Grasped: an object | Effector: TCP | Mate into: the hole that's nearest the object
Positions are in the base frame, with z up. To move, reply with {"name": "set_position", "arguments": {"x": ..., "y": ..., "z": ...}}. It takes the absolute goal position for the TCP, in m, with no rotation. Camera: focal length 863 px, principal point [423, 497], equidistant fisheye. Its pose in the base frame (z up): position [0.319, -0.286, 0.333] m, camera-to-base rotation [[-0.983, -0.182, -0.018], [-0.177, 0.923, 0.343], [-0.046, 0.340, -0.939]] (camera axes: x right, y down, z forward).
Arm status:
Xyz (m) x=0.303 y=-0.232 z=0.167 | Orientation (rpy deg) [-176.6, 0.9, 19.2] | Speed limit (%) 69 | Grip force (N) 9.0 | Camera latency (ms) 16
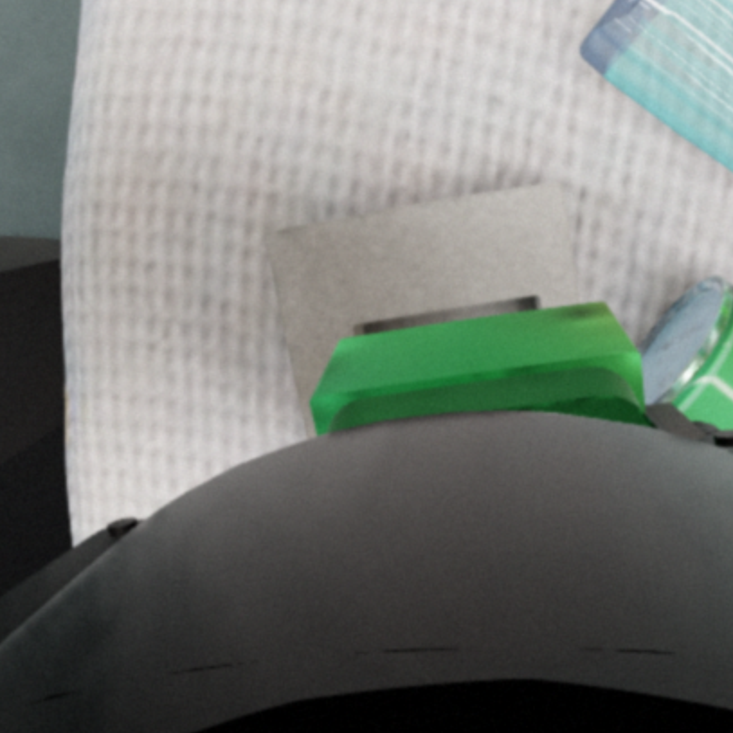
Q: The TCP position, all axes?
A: x=0.303 y=-0.232 z=0.167
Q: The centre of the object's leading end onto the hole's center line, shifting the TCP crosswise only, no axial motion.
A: {"name": "set_position", "arguments": {"x": 0.308, "y": -0.220, "z": 0.167}}
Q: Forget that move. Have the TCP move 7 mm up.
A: {"name": "set_position", "arguments": {"x": 0.303, "y": -0.232, "z": 0.174}}
